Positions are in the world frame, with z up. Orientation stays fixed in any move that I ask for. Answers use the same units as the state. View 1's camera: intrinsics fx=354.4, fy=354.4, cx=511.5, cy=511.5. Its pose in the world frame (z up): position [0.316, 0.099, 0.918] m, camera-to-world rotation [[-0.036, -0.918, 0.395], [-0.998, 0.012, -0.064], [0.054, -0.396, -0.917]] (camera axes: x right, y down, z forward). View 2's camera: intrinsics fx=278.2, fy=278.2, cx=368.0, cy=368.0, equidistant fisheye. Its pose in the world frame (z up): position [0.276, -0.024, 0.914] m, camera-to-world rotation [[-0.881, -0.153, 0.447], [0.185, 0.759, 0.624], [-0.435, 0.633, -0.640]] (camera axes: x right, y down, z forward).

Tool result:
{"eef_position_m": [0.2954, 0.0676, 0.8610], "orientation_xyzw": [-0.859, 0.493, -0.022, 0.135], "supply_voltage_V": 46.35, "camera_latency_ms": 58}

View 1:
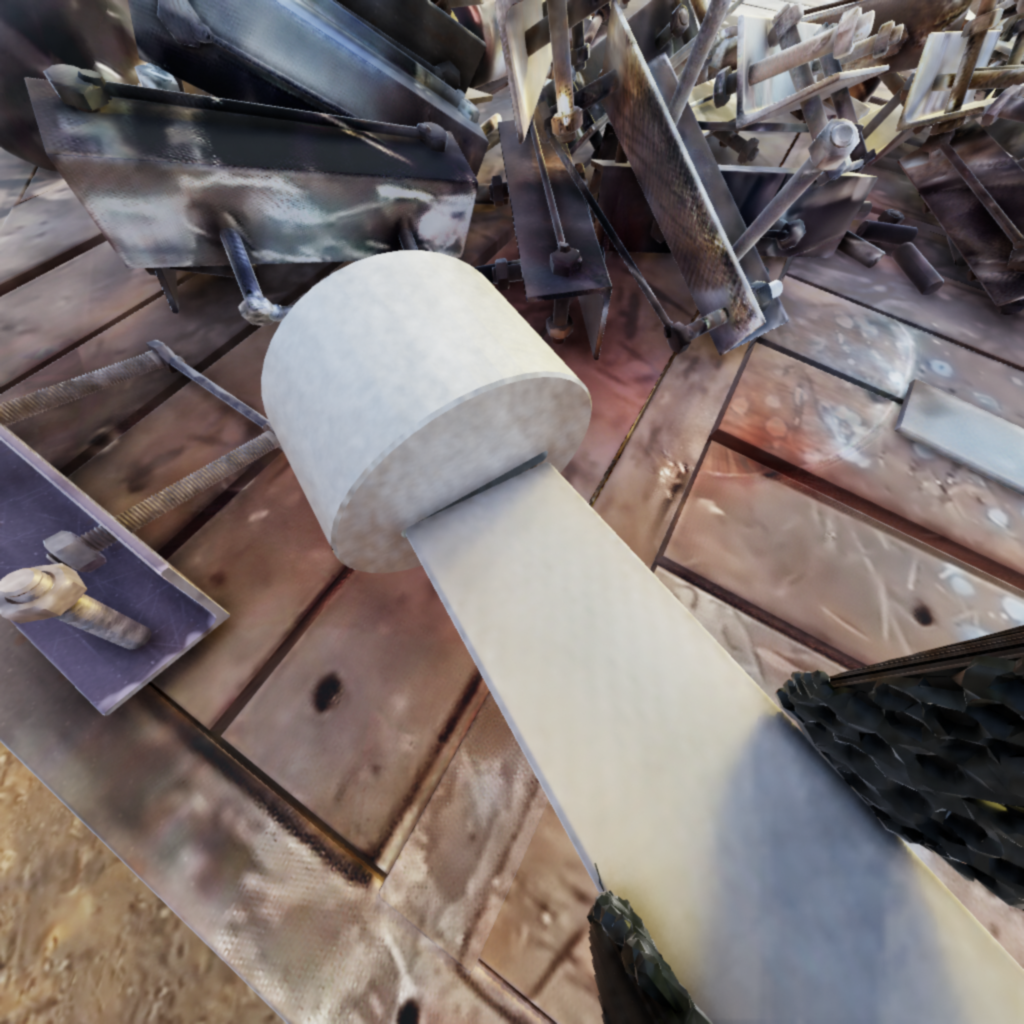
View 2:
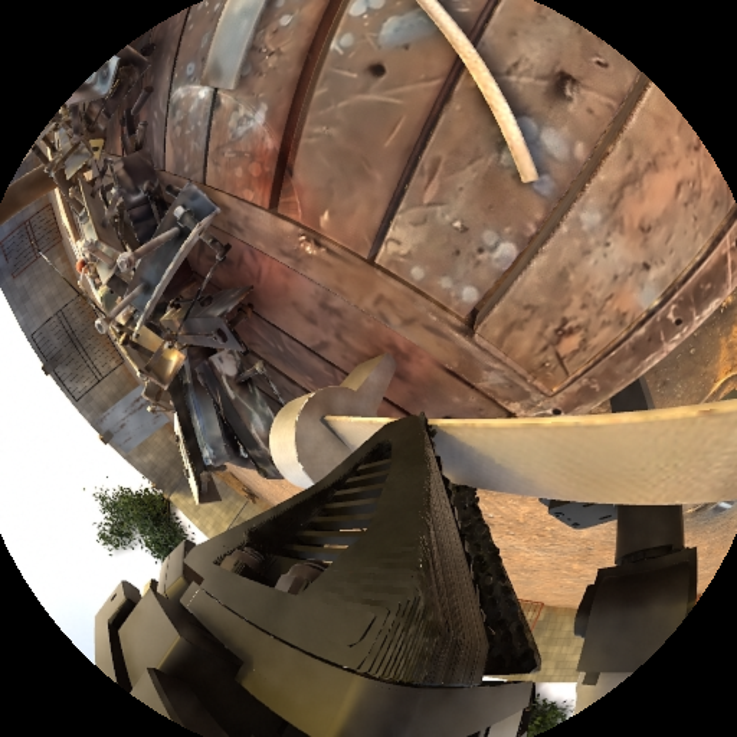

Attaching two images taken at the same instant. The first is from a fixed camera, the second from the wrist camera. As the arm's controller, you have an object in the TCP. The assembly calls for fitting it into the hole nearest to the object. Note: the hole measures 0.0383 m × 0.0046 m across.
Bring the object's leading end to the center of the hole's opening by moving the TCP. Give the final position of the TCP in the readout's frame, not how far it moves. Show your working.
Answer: Now at [0.2954, 0.0676, 0.8610]
Move by [0.0010, 0.0006, -0.0007]
x: 0.2954 + 0.0010 = 0.2964
y: 0.0676 + 0.0006 = 0.0682
z: 0.8610 - 0.0007 = 0.8603
So: [0.2964, 0.0682, 0.8603]
